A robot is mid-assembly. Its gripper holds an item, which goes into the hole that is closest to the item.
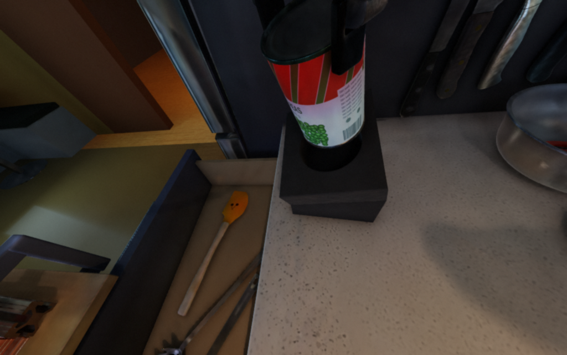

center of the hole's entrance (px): [328, 143]
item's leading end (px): [331, 122]
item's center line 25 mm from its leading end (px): [328, 108]
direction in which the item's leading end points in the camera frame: [0.38, 0.36, 0.85]
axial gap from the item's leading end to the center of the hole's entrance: 17.5 mm
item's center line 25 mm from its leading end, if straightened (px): [326, 107]
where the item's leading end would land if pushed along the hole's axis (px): [334, 130]

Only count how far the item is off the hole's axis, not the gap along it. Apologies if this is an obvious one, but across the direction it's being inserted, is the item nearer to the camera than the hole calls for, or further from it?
further

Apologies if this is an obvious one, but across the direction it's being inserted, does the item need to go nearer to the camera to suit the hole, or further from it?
nearer

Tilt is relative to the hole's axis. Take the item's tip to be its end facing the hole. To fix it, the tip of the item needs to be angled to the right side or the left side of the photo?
It needs to be angled to the right side.

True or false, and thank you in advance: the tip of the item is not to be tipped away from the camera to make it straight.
True

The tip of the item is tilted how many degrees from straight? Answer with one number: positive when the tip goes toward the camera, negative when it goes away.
-2.8°
